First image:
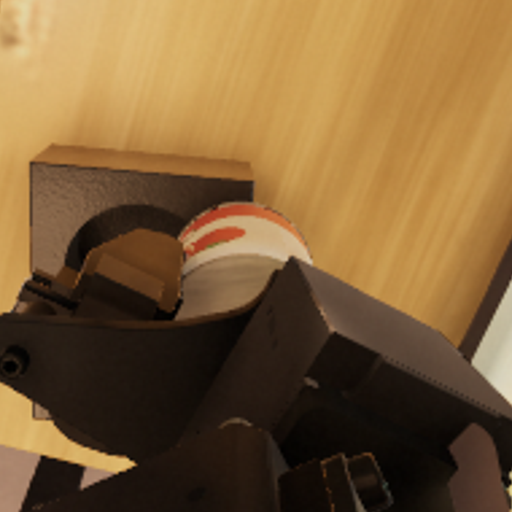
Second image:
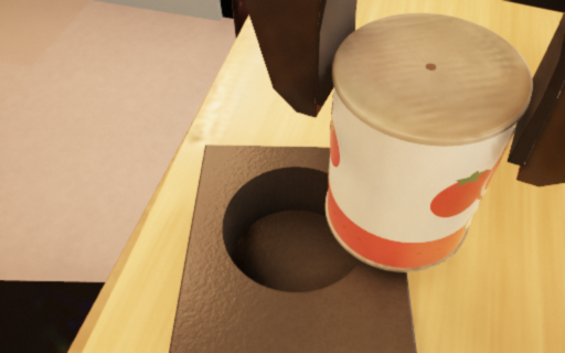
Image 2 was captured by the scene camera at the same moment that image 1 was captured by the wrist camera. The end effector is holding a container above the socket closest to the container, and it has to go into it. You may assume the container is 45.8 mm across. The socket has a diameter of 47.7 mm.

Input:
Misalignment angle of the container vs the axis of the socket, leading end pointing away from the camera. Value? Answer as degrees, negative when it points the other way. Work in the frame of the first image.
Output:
1
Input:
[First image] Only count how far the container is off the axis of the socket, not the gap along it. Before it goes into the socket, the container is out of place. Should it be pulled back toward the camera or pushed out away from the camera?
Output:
Pushed out
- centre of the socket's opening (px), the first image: (139, 276)
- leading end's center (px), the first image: (241, 271)
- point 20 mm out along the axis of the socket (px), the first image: (133, 298)
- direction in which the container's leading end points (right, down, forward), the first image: [-0.05, -0.35, 0.94]
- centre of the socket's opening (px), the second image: (295, 224)
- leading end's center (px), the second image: (395, 209)
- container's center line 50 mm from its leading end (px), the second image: (423, 95)
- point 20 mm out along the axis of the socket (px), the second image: (296, 187)
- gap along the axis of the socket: 2 mm
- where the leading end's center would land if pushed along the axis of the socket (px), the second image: (394, 213)
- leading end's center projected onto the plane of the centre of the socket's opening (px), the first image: (241, 268)
